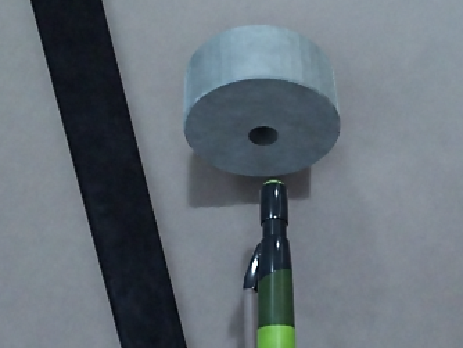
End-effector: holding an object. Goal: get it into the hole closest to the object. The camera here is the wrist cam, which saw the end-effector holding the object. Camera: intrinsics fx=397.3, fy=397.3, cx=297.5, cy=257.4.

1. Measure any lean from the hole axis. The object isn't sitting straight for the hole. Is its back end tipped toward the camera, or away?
Toward
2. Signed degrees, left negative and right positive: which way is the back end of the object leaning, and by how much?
-2°
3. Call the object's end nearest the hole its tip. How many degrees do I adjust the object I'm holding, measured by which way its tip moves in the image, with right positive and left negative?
-2°
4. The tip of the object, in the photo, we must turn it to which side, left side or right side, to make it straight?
left
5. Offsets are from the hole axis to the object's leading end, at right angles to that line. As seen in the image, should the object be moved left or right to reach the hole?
Left
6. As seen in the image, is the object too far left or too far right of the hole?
Too far right
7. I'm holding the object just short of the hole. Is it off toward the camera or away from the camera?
It's off away from the camera.
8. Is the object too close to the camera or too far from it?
Too far
